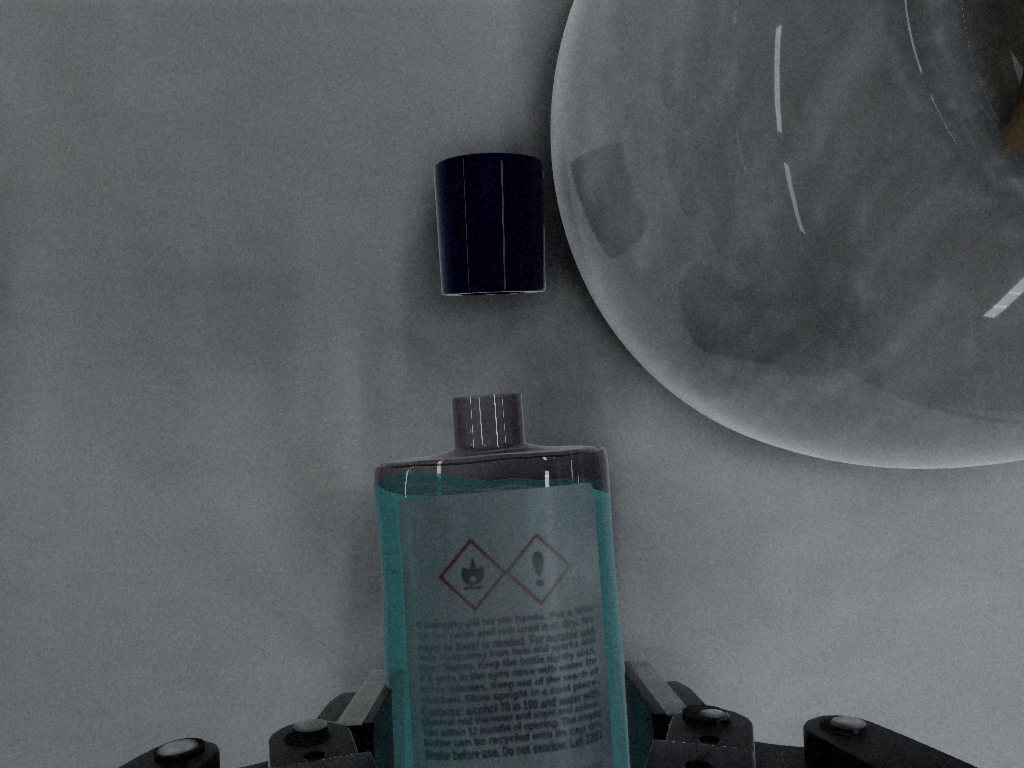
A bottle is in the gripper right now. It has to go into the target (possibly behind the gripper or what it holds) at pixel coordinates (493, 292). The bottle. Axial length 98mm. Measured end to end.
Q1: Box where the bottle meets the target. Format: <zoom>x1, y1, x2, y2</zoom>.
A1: <zoom>240, 210, 770, 740</zoom>
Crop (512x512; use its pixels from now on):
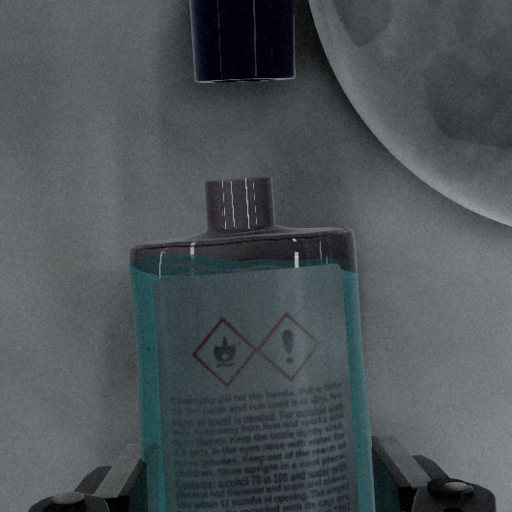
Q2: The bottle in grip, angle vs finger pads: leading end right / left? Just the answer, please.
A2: Left
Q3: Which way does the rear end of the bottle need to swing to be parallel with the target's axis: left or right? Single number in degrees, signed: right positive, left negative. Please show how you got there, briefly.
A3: Leading end at (238, 179)
50 mm back along its center line: (254, 409)
If it were straight, that would be at (251, 397)
The difference has a component of 3.0 px right
At about 4.5 px/mm, that's 3.0 / 4.5 = 0.7 mm
Its rear end leans asin(0.7 / 50) = 1° that way, so its leading end points left
Answer: -1
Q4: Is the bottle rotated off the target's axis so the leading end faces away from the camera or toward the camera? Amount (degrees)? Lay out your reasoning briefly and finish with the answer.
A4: If it were straight, the bottle would be seen about 96° from end-on
It's seen about 88° from end-on
Its rear end leans 96 - 88 = 8° toward the camera, so its leading end points away from the camera
Answer: Away, 8 deg
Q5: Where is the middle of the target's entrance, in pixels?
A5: (245, 79)
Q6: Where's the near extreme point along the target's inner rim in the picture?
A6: (245, 78)
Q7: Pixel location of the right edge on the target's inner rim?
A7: (279, 77)
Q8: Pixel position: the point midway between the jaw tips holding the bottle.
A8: (259, 483)
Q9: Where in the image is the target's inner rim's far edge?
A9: (244, 81)
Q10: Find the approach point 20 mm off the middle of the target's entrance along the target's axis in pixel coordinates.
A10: (250, 169)
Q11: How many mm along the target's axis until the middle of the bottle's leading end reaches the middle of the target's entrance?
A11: 21.9 mm
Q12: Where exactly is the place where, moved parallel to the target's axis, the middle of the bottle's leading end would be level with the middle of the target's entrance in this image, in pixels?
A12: (232, 80)
